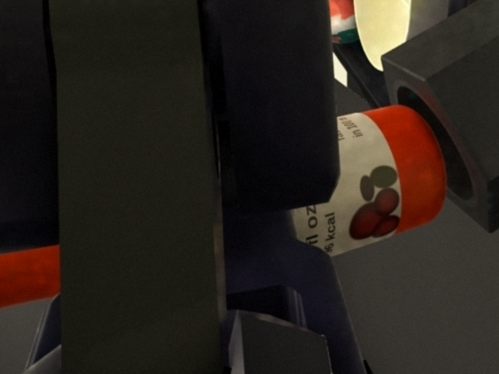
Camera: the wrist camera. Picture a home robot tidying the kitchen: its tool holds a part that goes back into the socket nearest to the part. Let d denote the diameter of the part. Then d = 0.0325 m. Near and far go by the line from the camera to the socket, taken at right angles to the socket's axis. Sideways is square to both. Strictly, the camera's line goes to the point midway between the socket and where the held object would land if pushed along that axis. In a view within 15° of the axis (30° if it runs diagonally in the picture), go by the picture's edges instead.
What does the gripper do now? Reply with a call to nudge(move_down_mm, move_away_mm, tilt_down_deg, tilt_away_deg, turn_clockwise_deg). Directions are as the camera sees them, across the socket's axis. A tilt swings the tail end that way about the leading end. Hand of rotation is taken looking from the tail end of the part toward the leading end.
nudge(-1.8, 0.0, 15, 18, 0)
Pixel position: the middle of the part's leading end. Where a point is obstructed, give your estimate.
[417, 160]
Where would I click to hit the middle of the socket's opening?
[432, 142]
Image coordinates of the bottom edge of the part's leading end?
[437, 216]
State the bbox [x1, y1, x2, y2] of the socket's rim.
[397, 86, 473, 200]
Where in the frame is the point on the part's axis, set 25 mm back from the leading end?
[333, 183]
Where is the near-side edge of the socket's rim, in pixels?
[447, 132]
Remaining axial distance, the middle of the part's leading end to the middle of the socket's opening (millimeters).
6.2 mm
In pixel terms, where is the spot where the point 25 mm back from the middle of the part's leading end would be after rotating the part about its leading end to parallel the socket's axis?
[337, 211]
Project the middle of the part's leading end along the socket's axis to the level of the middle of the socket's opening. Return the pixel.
[436, 148]
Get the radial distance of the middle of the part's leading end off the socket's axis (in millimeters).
1.8
